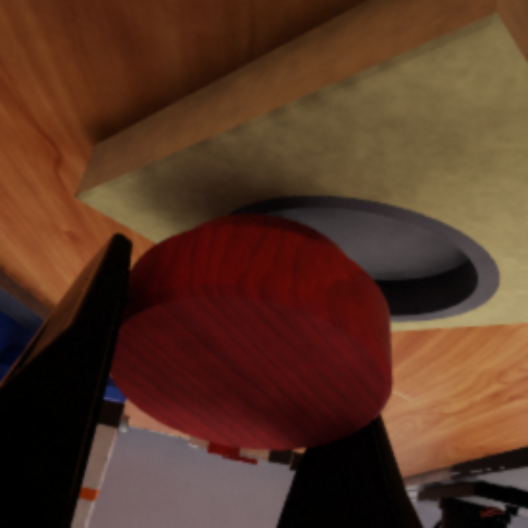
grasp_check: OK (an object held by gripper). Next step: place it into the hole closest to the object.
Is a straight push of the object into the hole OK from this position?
No. Swing the object's back end 4 deg left and 20 deg to the far side, pivoting on its leading end. Shift the object 21 mm right and 8 mm to the far side. Then push it straight in.
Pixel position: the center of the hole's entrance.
(350, 270)
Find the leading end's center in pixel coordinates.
(262, 284)
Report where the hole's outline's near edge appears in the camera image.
(371, 213)
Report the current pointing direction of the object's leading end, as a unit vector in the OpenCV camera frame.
[0.10, -0.71, 0.70]
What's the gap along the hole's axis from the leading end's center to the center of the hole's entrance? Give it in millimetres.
11 mm
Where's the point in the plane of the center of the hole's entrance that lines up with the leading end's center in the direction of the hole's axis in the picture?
(272, 242)
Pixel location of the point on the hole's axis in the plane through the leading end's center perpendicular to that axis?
(343, 311)
